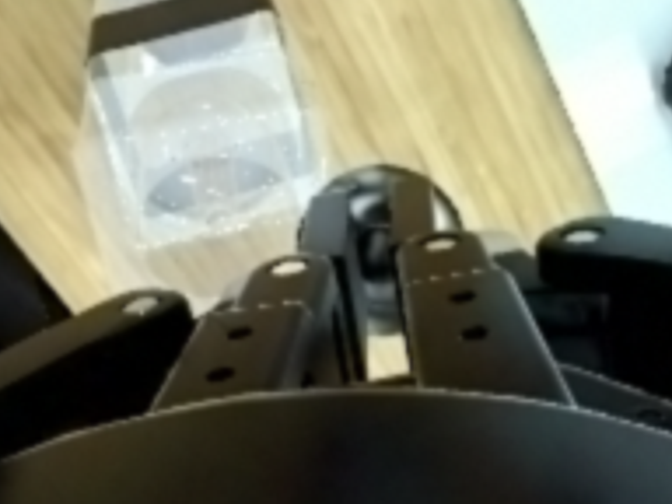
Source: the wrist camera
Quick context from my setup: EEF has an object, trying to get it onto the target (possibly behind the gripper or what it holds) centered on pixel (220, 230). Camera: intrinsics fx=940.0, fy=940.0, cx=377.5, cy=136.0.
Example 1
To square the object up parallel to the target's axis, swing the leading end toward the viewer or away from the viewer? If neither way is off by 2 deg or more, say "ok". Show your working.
If it were straight, the object would be seen about 35° from end-on
It's seen about 6° from end-on
Its rear end leans 35 - 6 = 29° toward the viewer, so its leading end points away from the viewer
So: Toward
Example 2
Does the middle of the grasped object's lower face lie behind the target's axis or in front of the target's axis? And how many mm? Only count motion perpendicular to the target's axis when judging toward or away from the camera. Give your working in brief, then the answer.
Leading end at [381, 250], target at [220, 230]
Gap along the axis ≈ 12.9 mm
Pushed straight on, it lands at [366, 215]
Its miss has a component of 28.2 px away from the viewer
Scale that way ≈ 4.42 px/mm
Offset = 28.2 / 4.42 = 6.4 mm
So: Behind, 6.4 mm
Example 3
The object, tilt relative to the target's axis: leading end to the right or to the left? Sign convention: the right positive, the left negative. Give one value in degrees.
8
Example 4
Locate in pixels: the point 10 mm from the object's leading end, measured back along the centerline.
[379, 255]
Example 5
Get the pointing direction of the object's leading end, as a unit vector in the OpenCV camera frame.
[0.04, 0.03, 1.00]
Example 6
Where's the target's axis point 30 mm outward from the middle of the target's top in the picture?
[235, 323]
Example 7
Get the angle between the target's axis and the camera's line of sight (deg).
31 deg
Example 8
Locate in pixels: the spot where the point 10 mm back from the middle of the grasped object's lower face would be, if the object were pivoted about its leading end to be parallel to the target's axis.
[394, 280]
